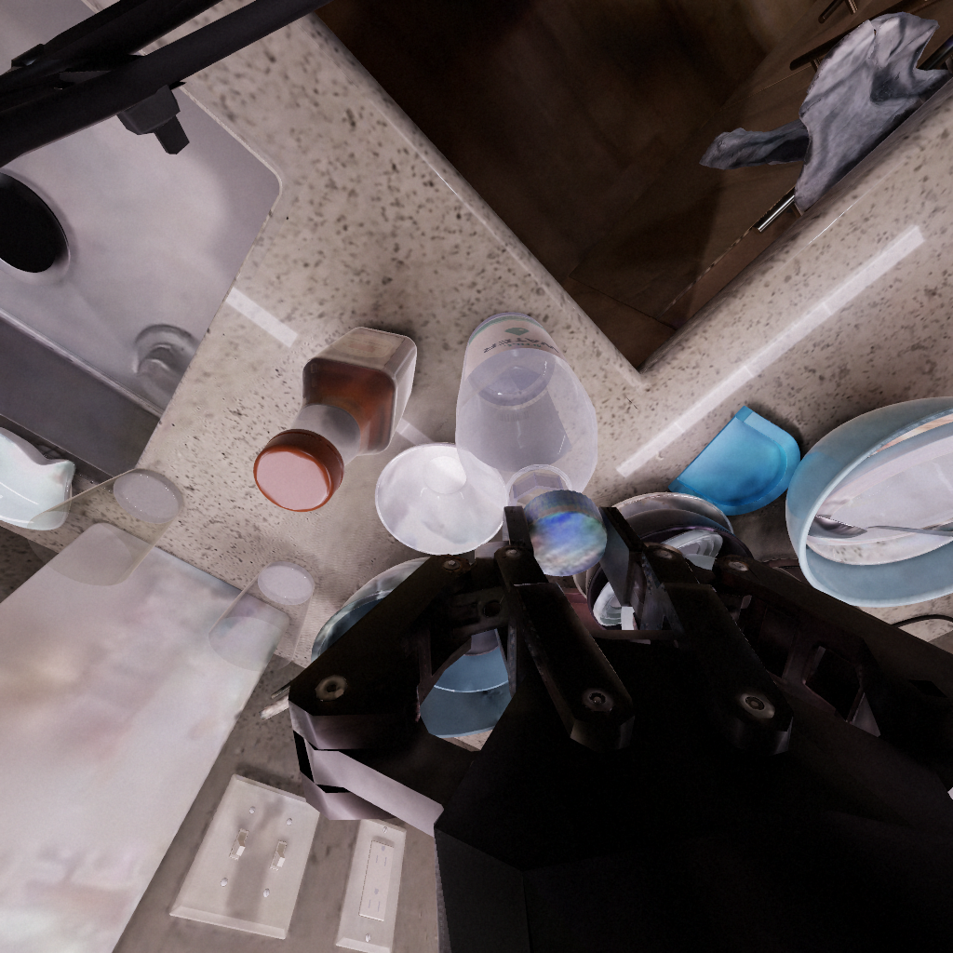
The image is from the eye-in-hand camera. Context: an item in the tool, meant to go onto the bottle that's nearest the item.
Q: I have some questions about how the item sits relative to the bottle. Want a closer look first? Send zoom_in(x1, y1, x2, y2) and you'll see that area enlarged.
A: zoom_in(490, 390, 690, 590)
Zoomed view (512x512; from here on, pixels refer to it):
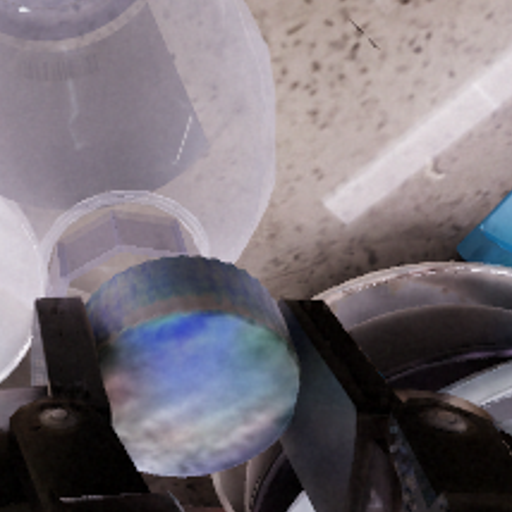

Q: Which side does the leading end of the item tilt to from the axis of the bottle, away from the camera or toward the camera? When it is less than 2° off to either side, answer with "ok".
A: ok

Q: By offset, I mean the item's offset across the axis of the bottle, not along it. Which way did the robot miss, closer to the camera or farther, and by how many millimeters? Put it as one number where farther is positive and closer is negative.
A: +3.7 mm

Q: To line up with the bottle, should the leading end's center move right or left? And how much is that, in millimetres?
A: 5.4 mm left

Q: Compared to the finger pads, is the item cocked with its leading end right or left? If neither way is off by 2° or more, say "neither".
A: neither
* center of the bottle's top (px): [134, 316]
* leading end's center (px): [175, 340]
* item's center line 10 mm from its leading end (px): [186, 381]
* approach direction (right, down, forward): [0.01, -0.51, 0.86]
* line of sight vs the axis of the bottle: 36.4°
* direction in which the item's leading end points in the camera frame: [0.01, -0.52, 0.85]

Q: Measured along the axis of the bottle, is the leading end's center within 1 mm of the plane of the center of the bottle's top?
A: no
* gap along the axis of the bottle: 3.6 mm
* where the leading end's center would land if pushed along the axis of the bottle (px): [171, 326]
